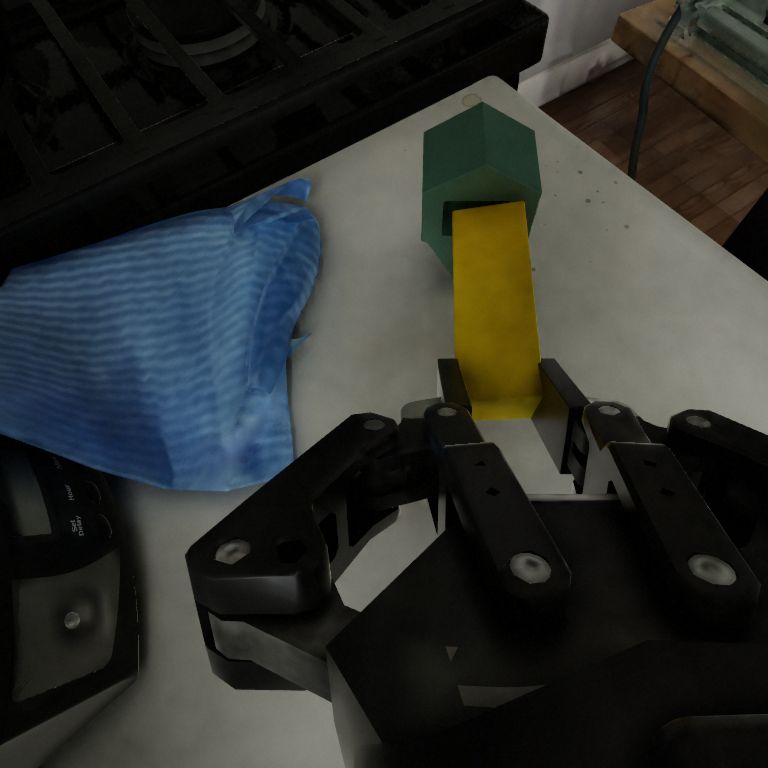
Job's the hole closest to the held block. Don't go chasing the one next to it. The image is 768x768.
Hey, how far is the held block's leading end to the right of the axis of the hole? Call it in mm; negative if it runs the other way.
4.3

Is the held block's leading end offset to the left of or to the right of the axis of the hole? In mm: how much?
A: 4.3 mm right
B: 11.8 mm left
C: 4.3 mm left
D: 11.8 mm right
A
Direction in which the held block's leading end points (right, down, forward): [0.05, -0.90, 0.44]
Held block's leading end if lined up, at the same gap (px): [477, 223]
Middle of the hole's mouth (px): [477, 219]
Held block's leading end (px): [488, 221]

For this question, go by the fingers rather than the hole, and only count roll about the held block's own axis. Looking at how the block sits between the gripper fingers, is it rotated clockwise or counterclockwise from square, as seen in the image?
Counterclockwise

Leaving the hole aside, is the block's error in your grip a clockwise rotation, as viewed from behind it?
No

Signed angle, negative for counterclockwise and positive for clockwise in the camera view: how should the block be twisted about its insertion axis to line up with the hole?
11°

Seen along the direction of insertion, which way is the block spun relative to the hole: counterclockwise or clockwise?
It's spun counterclockwise.
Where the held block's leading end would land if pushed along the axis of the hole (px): [488, 217]
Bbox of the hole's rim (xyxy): [441, 200, 517, 235]
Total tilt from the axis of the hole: 0°
